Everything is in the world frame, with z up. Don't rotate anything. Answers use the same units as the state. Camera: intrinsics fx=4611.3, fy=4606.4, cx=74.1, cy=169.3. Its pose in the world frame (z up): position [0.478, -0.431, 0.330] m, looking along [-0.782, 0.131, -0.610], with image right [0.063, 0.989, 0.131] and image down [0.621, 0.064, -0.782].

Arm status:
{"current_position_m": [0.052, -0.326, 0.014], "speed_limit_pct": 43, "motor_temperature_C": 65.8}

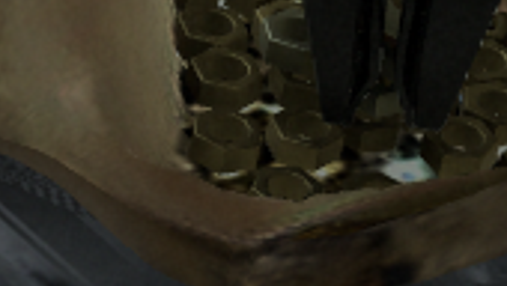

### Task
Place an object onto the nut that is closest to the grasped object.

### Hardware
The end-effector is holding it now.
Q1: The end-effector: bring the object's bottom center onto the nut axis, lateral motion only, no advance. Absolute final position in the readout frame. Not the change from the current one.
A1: [0.048, -0.326, 0.014]
